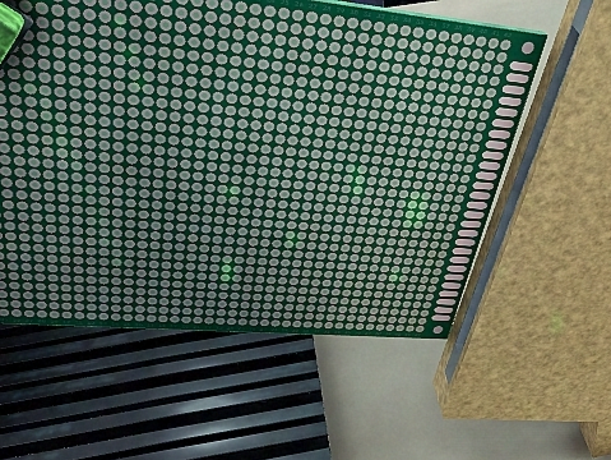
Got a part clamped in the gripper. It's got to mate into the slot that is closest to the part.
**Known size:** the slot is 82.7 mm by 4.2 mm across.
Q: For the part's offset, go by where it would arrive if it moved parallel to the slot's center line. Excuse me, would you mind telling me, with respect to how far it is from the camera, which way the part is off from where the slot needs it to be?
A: Too far from the camera
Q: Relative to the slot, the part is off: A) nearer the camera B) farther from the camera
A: B
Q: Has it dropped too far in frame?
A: No
